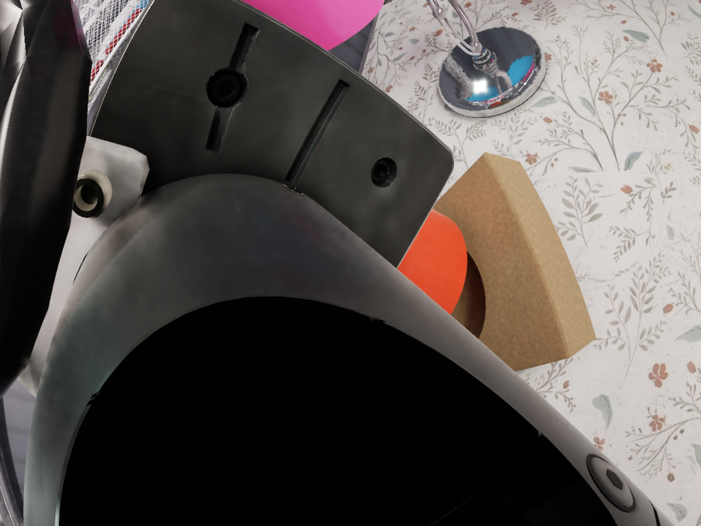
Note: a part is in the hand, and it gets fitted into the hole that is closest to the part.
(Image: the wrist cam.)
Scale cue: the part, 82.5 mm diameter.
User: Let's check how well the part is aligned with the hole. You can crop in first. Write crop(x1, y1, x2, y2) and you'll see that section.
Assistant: crop(270, 110, 610, 450)
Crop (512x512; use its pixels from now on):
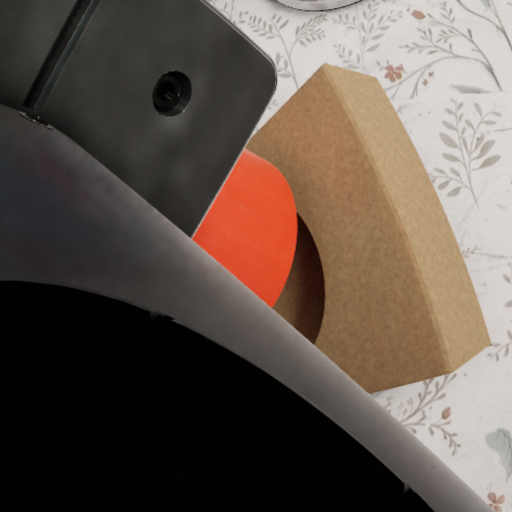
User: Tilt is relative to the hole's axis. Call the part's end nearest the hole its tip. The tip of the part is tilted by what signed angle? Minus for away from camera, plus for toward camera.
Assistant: -8°
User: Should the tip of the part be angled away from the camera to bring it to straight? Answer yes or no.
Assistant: no
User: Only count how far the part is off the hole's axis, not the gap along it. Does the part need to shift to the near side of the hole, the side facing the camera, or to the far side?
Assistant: far
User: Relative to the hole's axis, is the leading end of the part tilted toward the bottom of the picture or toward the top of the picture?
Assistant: Down
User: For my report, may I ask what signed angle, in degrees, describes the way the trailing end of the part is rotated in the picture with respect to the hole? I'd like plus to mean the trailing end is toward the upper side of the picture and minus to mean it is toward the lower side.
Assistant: +21°
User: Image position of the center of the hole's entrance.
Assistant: (253, 283)
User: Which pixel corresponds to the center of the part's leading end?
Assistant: (215, 252)
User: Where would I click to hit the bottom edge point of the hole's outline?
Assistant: (264, 375)
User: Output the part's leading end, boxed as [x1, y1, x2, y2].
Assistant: [153, 156, 298, 355]
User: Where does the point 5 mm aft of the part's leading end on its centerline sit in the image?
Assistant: (206, 248)
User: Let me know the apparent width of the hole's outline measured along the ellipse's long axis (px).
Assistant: 189 px
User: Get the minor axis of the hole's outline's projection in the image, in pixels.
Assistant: 122 px
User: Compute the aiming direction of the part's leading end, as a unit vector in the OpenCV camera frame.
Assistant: [0.83, 0.31, 0.46]
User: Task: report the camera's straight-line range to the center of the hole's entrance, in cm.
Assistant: 20.9 cm
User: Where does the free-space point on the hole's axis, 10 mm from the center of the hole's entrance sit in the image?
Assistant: (236, 286)
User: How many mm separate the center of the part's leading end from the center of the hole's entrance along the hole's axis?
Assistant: 26.6 mm
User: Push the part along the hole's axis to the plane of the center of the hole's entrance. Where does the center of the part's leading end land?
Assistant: (264, 246)
